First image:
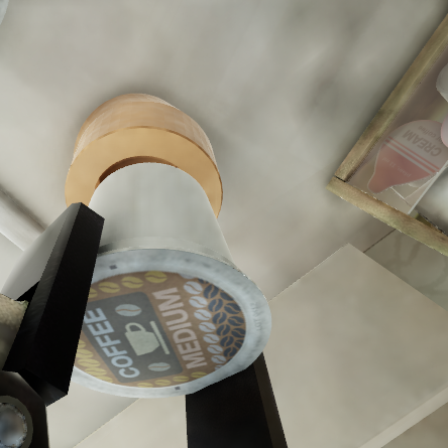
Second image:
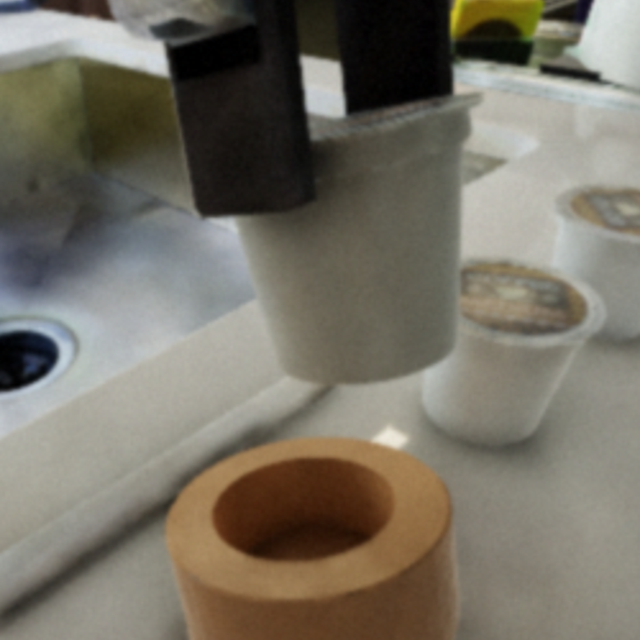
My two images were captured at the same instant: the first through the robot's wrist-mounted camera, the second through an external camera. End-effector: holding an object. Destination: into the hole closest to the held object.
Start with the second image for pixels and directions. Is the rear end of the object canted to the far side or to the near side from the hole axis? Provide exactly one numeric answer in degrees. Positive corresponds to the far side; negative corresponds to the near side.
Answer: -1

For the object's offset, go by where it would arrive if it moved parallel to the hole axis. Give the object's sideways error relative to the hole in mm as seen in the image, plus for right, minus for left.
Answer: +18.0 mm
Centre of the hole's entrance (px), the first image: (143, 202)
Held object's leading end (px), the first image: (149, 215)
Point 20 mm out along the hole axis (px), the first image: (143, 232)
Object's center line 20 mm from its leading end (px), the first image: (150, 259)
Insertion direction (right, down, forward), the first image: [0.00, -0.63, 0.77]
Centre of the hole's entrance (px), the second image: (300, 503)
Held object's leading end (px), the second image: (363, 349)
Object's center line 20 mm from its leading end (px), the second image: (350, 255)
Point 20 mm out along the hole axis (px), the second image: (287, 425)
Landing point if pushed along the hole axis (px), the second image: (381, 491)
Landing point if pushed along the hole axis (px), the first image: (149, 162)
